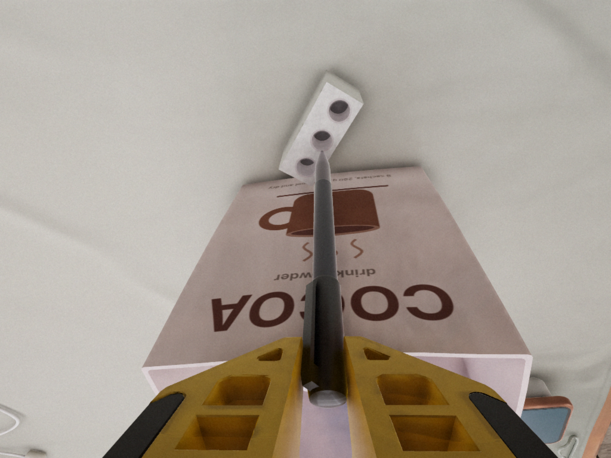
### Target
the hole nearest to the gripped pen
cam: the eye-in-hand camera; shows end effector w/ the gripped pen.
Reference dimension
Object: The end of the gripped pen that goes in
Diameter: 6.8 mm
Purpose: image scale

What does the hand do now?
Swing the gripped pen's rear end 4 degrees closer to the camera, pivoting on its leading end. Shift the gripped pen 5.7 mm closer to the camera. Then push it straight in.
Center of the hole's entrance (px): (321, 140)
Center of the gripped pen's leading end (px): (322, 150)
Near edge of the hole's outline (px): (322, 130)
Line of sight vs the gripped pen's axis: 25 degrees
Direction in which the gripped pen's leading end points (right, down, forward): [0.03, -0.61, 0.79]
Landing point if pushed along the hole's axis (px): (322, 149)
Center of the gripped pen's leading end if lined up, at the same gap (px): (321, 141)
